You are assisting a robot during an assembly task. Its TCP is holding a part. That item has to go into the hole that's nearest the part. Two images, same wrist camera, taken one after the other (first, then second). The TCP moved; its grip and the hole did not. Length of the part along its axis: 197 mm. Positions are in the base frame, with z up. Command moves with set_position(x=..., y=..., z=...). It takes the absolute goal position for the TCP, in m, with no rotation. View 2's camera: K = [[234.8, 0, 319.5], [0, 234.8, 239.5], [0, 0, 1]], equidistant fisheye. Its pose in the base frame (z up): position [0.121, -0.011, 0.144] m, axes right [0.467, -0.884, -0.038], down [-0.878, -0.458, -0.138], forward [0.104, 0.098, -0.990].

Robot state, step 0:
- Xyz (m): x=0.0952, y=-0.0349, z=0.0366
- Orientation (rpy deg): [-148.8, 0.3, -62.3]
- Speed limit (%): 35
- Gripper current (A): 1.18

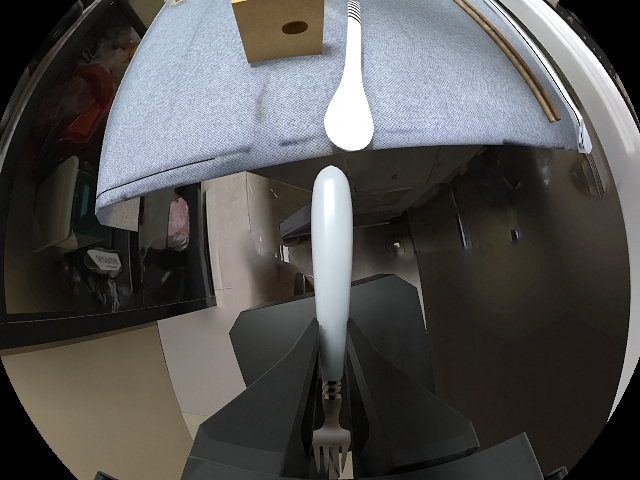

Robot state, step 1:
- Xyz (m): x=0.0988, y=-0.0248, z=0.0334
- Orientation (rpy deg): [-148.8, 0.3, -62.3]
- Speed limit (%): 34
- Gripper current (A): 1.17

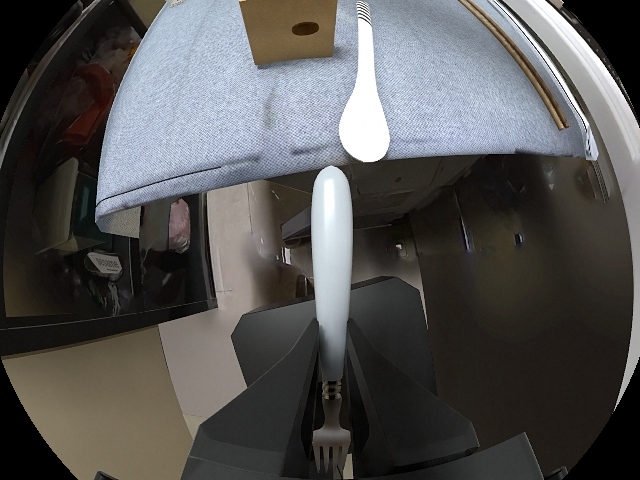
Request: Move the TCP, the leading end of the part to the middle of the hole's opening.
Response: set_position(x=0.1775, y=0.0317, z=0.0424)

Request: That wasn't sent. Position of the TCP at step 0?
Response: x=0.0952, y=-0.0349, z=0.0366

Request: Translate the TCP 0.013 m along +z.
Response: set_position(x=0.0988, y=-0.0248, z=0.0464)
